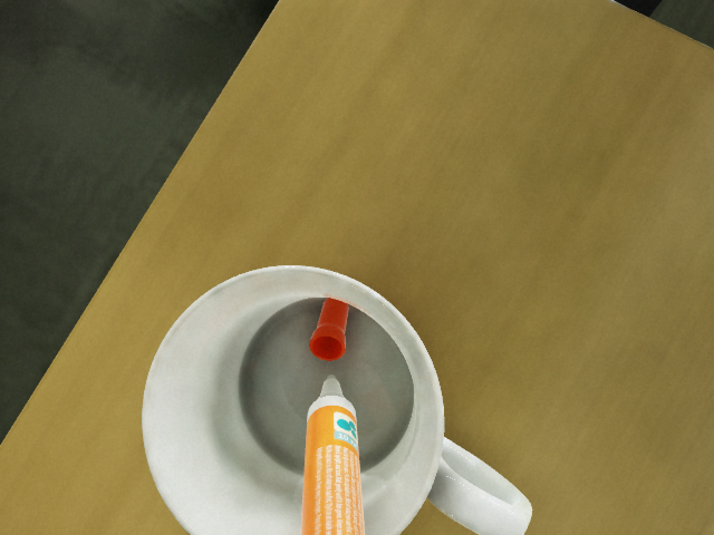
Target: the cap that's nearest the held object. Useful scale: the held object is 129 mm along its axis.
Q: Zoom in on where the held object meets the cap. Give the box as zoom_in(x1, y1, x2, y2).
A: zoom_in(260, 280, 440, 460)
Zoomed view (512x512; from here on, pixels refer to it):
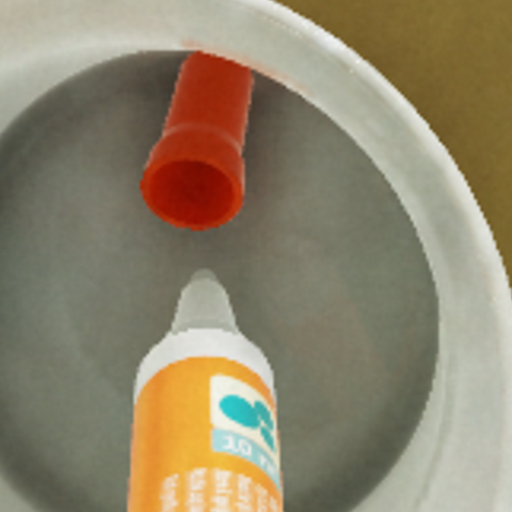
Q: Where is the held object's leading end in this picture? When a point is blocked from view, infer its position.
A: x=203, y=278
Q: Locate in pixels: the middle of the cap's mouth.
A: x=191, y=191
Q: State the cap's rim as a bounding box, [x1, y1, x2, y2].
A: [149, 159, 234, 223]
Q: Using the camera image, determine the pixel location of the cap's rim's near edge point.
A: x=197, y=160
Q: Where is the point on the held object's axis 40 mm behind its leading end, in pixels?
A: x=205, y=469
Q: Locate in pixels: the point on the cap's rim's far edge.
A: x=185, y=222
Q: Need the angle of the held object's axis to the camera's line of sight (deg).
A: 31°
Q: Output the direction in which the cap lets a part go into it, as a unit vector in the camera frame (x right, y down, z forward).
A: [0.10, -0.57, 0.82]
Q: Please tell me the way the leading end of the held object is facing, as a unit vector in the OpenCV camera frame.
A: [-0.05, -0.33, 0.94]
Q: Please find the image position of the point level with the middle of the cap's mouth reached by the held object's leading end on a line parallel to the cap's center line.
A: x=222, y=181
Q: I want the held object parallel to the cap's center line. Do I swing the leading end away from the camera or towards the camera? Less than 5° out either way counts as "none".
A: Towards
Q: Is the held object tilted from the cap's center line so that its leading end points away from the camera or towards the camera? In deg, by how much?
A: Away, 17°
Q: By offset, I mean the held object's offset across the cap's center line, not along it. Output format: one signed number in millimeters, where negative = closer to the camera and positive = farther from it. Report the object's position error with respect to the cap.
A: -3.2
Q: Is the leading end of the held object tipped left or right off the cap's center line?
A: Left
